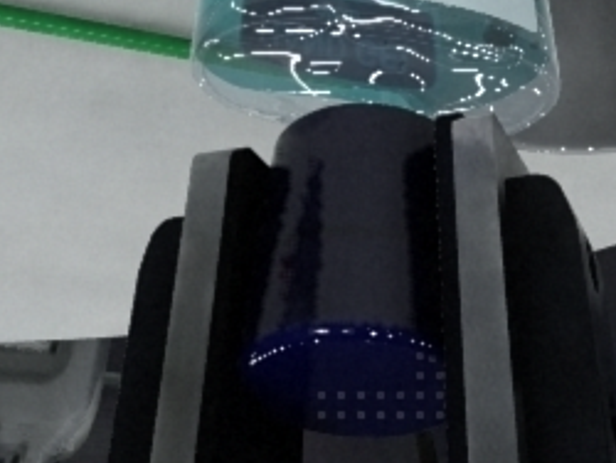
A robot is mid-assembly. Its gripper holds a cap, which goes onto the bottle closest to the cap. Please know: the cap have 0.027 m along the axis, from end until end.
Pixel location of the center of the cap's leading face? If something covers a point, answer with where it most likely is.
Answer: (369, 161)
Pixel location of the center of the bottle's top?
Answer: (381, 117)
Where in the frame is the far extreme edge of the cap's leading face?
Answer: (369, 215)
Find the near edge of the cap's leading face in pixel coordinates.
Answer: (369, 100)
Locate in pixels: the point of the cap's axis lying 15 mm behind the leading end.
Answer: (362, 280)
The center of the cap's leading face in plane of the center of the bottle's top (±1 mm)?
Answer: no
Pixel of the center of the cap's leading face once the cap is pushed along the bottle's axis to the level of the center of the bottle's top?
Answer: (369, 115)
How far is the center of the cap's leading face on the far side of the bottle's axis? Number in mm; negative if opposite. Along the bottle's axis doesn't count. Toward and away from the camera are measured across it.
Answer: -0.5
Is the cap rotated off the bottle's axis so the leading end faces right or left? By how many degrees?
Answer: 4° right
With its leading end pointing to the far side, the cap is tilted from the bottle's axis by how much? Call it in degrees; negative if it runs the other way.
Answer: 10
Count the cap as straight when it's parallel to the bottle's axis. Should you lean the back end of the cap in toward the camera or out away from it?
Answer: away
